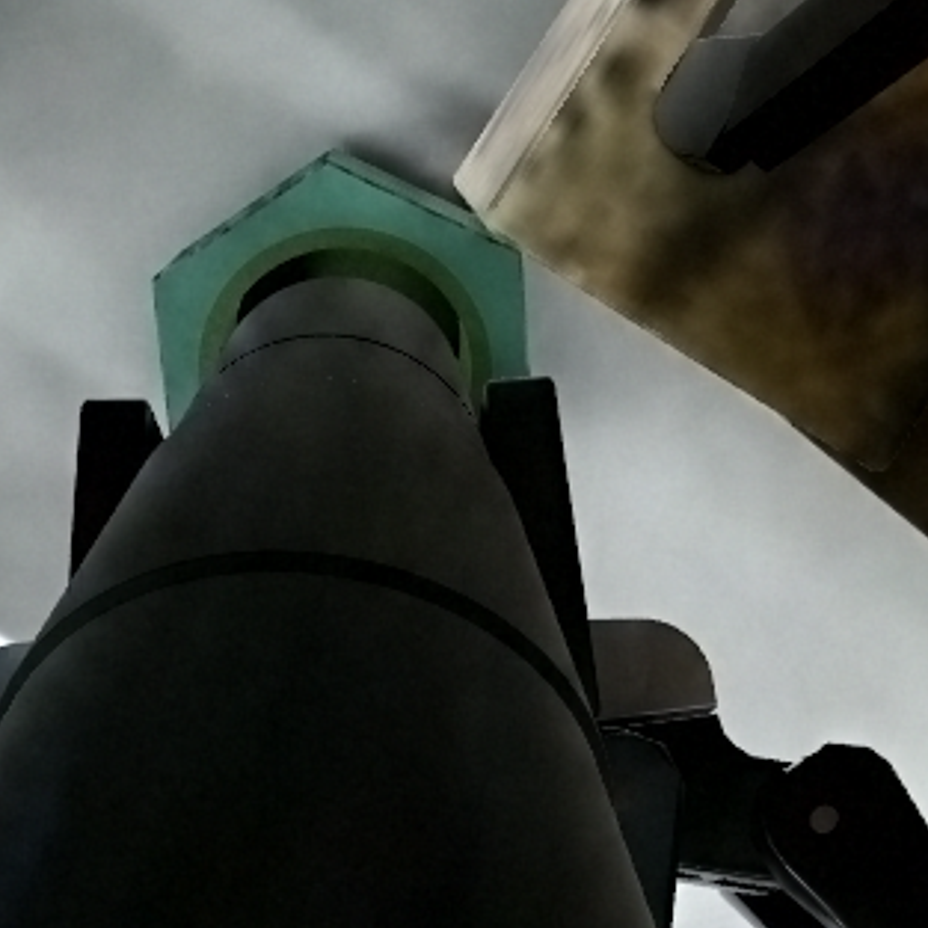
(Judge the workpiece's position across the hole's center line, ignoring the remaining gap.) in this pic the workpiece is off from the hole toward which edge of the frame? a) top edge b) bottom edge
b
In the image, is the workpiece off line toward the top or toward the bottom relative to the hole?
Toward the bottom
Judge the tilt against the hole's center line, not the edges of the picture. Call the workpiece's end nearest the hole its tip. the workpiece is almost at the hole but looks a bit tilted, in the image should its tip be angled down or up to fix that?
its tip should be angled up.
